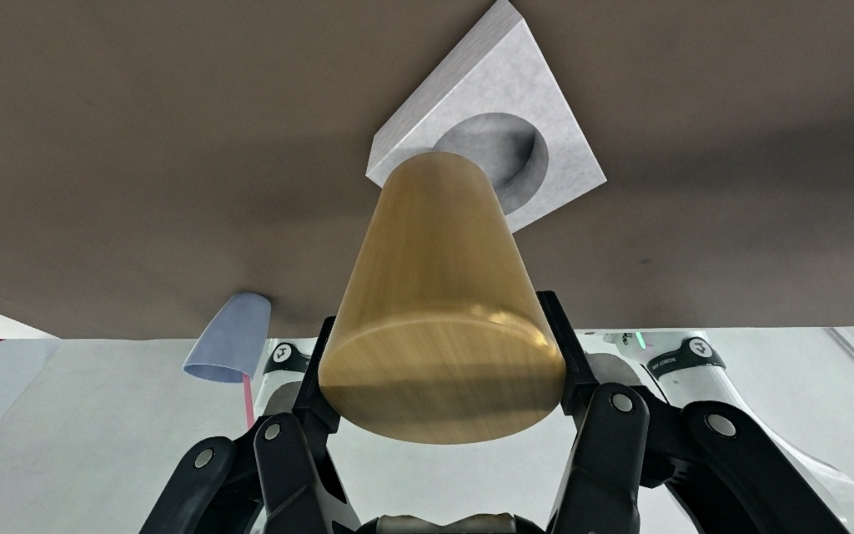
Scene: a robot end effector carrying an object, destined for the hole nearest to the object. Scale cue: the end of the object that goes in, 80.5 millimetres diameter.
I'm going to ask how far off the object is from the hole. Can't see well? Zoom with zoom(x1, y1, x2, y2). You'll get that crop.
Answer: zoom(220, 40, 680, 500)
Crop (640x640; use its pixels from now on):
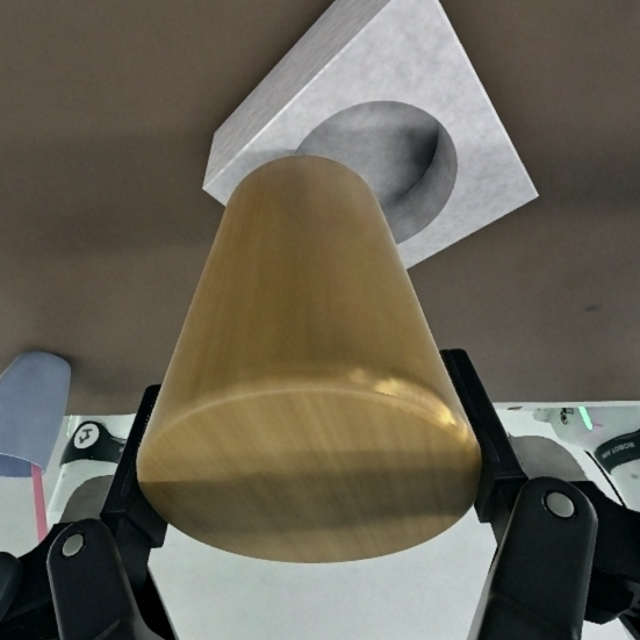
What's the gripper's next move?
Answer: Tilt the object's rear end 13.5° to the far side, pivoting on its leading end. Shift the object 35.8 mm right and 5.4 mm to the near side. Then guide it straight in.
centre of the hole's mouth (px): (368, 189)
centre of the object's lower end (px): (302, 237)
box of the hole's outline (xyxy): [284, 100, 456, 252]
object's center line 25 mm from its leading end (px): (303, 263)
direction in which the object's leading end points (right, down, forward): [0.02, -0.63, 0.78]
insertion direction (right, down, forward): [-0.01, -0.79, 0.61]
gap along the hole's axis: 21.6 mm
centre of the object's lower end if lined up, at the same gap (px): (374, 216)
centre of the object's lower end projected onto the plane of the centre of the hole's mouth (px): (301, 210)
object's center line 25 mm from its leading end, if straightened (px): (304, 273)
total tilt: 13.6°
